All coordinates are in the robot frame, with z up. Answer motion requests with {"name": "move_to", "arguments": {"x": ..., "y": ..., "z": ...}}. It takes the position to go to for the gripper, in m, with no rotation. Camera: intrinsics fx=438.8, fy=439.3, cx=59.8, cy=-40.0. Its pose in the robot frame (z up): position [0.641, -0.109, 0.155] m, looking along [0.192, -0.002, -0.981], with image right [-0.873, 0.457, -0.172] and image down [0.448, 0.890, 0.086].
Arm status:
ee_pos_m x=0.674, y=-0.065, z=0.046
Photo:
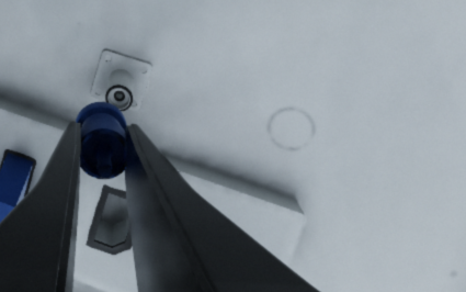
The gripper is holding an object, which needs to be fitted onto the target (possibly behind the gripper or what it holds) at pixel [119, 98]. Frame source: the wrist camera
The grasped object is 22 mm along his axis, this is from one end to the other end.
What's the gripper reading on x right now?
0.674
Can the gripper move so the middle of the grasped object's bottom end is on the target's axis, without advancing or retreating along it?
{"name": "move_to", "arguments": {"x": 0.669, "y": -0.065, "z": 0.046}}
